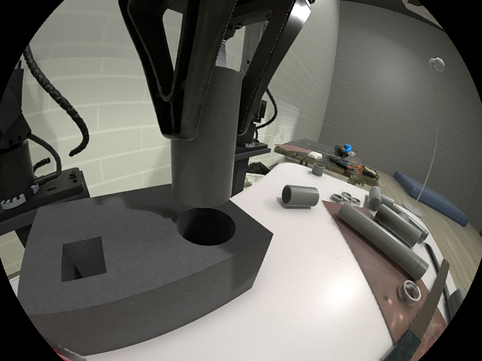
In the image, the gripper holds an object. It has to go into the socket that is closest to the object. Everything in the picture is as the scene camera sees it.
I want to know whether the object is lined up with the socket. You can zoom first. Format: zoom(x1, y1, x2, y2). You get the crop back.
zoom(90, 70, 330, 310)
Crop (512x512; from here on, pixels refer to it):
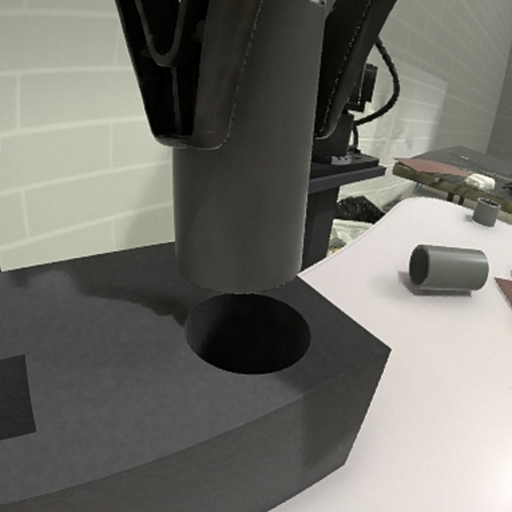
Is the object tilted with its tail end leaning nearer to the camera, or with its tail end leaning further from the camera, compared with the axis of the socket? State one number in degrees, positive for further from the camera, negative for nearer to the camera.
+2.2
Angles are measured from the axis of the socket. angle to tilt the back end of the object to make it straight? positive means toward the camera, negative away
+2.2°
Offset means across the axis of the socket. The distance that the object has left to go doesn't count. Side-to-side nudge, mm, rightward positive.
3.0 mm
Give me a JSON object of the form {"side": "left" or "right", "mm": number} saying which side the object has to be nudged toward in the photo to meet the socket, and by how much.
{"side": "right", "mm": 3.0}
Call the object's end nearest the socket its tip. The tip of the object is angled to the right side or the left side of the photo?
It is angled to the right side.
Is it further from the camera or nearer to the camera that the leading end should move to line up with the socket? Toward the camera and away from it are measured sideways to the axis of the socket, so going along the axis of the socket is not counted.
Nearer
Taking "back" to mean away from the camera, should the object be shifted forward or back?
forward
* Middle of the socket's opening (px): (247, 328)
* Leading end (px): (238, 261)
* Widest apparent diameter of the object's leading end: 124 px
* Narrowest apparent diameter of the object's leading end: 58 px
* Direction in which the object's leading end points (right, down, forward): [-0.10, 0.92, 0.38]
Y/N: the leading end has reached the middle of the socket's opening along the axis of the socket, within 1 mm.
No
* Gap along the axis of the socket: 14.7 mm
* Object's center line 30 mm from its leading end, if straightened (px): (254, 115)
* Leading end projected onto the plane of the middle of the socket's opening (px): (235, 317)
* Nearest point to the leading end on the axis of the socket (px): (252, 271)
